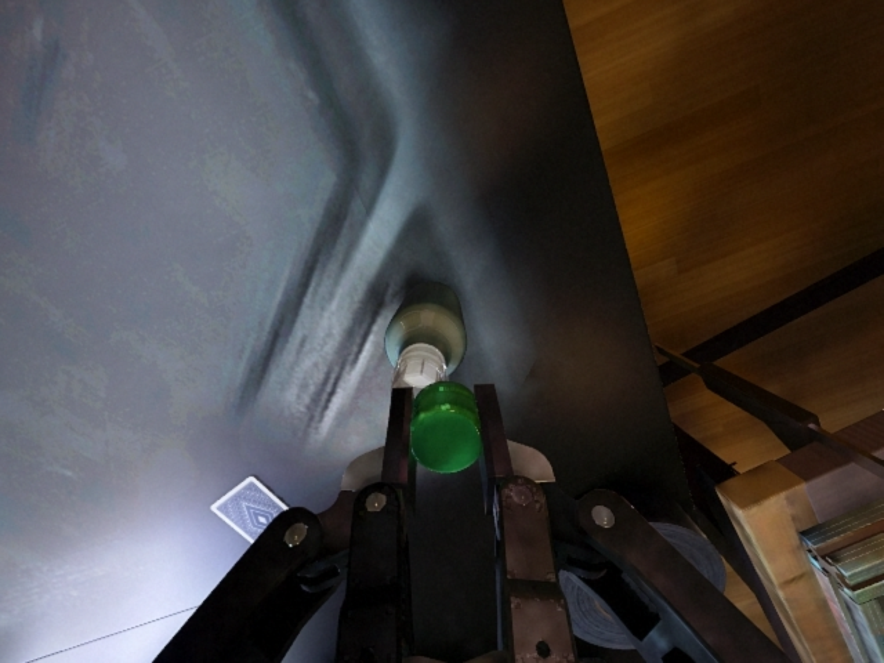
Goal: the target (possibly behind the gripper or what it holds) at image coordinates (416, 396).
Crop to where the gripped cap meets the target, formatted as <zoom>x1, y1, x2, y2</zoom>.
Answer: <zoom>360, 300, 520, 460</zoom>
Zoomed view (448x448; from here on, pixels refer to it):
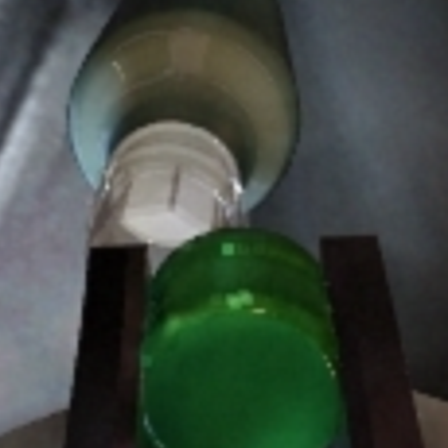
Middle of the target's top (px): [157, 270]
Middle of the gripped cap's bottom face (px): [240, 311]
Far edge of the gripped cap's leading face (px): [231, 394]
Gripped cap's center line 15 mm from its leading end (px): [240, 375]
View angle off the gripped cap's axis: 29 degrees
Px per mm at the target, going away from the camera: 6.5
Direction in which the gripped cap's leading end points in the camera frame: [0.01, -0.27, 0.96]
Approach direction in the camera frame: [0.01, -0.28, 0.96]
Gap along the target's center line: 6.9 mm
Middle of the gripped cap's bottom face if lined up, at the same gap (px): [152, 294]
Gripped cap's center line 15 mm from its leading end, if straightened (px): [240, 375]
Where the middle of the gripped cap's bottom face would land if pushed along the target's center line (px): [240, 287]

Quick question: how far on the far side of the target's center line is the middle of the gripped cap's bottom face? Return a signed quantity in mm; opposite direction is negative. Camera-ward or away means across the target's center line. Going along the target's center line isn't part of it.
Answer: +1.4

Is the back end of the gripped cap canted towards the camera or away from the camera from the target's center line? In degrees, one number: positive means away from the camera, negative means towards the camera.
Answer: 0

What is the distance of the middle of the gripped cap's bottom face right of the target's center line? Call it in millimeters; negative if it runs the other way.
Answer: +11.7

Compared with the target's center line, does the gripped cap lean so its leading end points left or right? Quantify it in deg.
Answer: 0 degrees
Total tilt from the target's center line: 0 degrees
